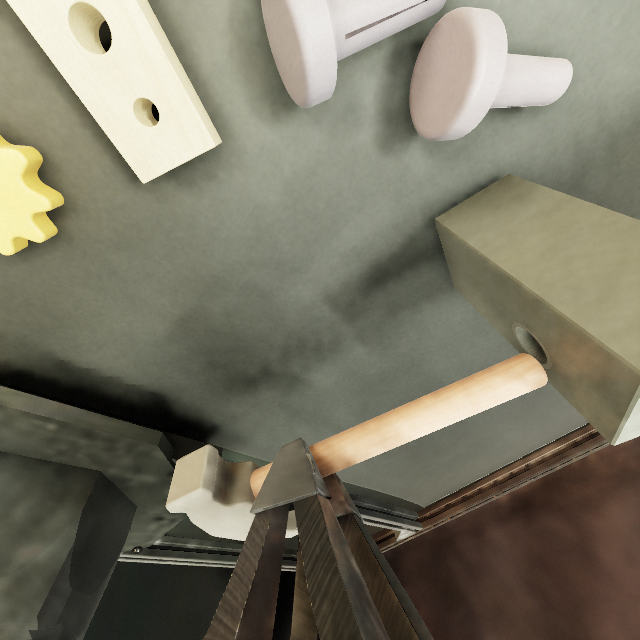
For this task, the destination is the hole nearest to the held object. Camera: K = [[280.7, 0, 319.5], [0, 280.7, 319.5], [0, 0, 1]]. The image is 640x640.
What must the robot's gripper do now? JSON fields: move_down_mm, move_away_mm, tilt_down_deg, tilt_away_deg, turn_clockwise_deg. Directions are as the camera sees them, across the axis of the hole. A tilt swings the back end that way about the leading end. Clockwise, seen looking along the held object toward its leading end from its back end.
{"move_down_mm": -8.2, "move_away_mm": 4.9, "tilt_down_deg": 1, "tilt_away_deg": 4, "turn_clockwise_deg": 0}
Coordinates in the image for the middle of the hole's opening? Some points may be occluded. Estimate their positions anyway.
x=530, y=345
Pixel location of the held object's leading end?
x=536, y=367
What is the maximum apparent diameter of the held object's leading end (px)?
40
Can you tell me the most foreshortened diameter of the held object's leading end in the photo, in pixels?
14
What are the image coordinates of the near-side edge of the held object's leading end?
x=543, y=364
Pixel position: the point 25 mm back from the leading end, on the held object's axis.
x=473, y=394
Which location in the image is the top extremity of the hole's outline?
x=516, y=327
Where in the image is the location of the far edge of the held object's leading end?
x=529, y=369
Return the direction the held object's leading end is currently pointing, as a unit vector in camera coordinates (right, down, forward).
[0.88, -0.45, -0.15]
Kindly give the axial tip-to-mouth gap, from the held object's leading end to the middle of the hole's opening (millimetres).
5.0
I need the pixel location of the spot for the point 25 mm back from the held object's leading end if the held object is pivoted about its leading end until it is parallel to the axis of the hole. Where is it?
x=474, y=395
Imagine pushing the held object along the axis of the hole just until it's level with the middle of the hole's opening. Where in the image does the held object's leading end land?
x=549, y=361
